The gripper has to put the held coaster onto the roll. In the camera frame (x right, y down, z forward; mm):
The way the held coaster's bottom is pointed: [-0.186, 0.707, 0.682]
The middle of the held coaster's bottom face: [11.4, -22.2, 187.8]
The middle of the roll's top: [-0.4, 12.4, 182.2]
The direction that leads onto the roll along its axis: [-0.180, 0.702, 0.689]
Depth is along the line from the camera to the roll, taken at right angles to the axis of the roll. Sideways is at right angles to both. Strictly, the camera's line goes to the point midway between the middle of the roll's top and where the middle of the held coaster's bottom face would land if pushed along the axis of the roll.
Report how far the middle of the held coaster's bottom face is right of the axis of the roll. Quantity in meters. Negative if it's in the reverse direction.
0.0020

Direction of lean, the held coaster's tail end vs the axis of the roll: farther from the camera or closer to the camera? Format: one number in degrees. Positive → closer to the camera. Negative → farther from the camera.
-1

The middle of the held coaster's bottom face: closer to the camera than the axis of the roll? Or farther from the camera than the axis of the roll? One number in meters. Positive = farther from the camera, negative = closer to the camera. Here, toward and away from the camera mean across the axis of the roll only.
0.0292

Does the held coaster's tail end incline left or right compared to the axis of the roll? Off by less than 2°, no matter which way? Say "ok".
ok
